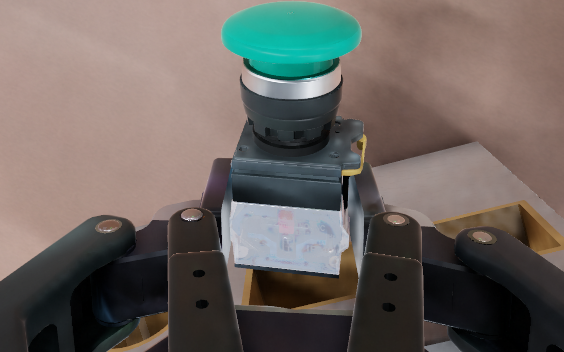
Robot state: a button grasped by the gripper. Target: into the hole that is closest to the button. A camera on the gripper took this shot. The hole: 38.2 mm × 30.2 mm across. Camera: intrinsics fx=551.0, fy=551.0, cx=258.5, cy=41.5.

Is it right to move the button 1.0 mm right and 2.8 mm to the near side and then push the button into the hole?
No. That move goes the wrong way. Swing the button's tail end 13° left and 17° to the far side, pivoting on its leading end. Turn it 9° counterclockwise, as seen from its tail end. Move the button 1.0 mm right and 2.8 mm to the far side. Then push it straight in.
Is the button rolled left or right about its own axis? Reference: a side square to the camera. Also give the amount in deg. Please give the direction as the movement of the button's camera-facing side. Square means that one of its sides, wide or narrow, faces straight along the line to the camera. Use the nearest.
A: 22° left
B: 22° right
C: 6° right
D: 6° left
D
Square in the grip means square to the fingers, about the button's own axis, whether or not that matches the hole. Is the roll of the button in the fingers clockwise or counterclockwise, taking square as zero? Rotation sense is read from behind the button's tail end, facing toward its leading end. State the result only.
Clockwise
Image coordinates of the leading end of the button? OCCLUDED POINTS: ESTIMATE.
(291, 242)
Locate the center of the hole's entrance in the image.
(304, 278)
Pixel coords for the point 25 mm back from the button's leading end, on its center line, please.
(291, 179)
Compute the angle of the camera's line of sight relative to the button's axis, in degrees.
48°
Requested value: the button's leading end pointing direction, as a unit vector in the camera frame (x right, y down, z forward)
[0.02, 0.93, 0.38]
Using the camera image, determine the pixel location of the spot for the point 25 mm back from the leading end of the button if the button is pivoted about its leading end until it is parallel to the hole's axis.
(270, 172)
